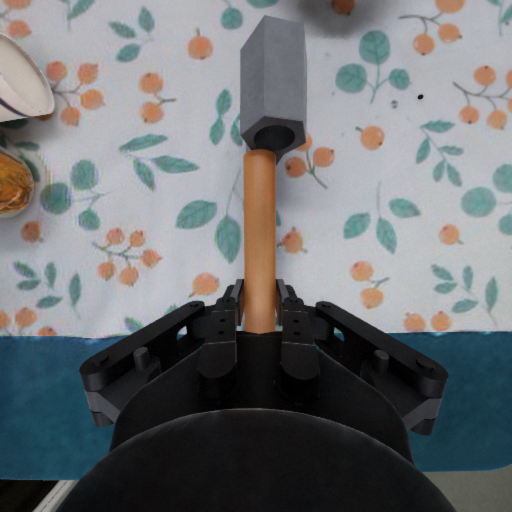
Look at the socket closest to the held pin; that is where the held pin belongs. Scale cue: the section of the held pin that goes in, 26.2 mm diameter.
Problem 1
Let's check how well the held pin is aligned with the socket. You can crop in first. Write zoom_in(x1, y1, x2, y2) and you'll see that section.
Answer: zoom_in(150, 70, 360, 280)
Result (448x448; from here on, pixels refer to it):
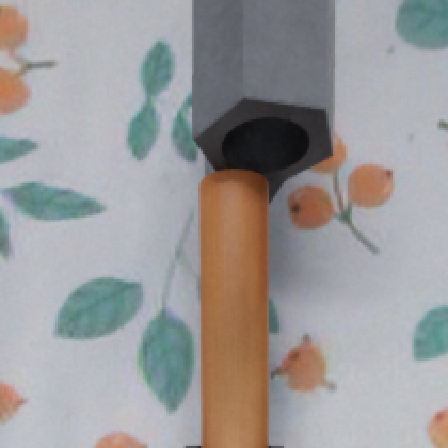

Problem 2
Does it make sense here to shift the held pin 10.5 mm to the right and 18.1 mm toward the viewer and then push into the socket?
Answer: Not yet. Swing the held pin's rear end 5.2° toward the viewer, pivoting on its leading end. Then make that move, and push it straight in.
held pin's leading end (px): (233, 183)
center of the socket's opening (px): (265, 148)
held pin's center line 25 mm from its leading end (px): (233, 255)
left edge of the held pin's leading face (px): (197, 184)
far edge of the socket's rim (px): (263, 172)
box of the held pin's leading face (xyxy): [198, 167, 268, 197]
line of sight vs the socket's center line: 59.1°
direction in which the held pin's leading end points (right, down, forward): [-0.01, -0.99, -0.11]
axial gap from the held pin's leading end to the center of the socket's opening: 1.7 mm
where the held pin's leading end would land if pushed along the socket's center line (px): (233, 179)
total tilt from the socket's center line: 5.2°
